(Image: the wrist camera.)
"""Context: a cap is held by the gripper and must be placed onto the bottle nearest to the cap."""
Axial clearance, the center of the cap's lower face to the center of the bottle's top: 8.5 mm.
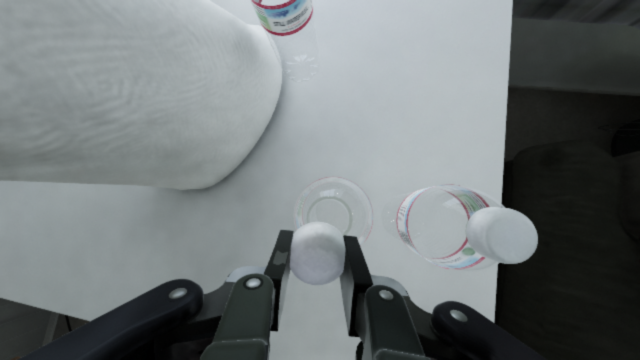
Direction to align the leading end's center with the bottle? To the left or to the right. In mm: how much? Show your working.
Leading end at (317, 247), bottle at (328, 219)
Gap along the axis ≈ 8.5 mm
Pushed straight on, it lands at (319, 244)
Its miss has a component of 8.7 px to the left
Scale that way ≈ 1.8 px/mm
Offset = 8.7 / 1.8 = 4.8 mm
Final answer: right, 4.8 mm
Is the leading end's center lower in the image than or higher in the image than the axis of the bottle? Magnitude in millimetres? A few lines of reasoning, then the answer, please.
Leading end at (317, 247), bottle at (328, 219)
Gap along the axis ≈ 8.5 mm
Pushed straight on, it lands at (319, 244)
Its miss has a component of 25.1 px toward the bottom of the picture
Scale that way ≈ 1.85 px/mm
Offset = 25.1 / 1.85 = 13.6 mm
Final answer: lower, 13.6 mm
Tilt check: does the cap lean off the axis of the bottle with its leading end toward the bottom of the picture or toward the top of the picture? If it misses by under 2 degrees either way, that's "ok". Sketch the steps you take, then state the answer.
Leading end at (317, 247)
10 mm back along its center line: (317, 258)
If it were straight, that would be at (315, 251)
The difference has a component of 6.9 px toward the bottom of the picture
At about 2.23 px/mm, that's 6.9 / 2.23 = 3.1 mm
Its back end leans asin(3.1 / 10) = 18° that way, so its leading end points toward the top of the picture
Final answer: up
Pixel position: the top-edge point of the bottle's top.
(328, 199)
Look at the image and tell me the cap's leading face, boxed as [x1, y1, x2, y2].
[289, 221, 345, 272]
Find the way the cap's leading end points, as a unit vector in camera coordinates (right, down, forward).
[-0.01, -0.19, 0.98]
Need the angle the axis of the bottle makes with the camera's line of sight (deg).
5 degrees
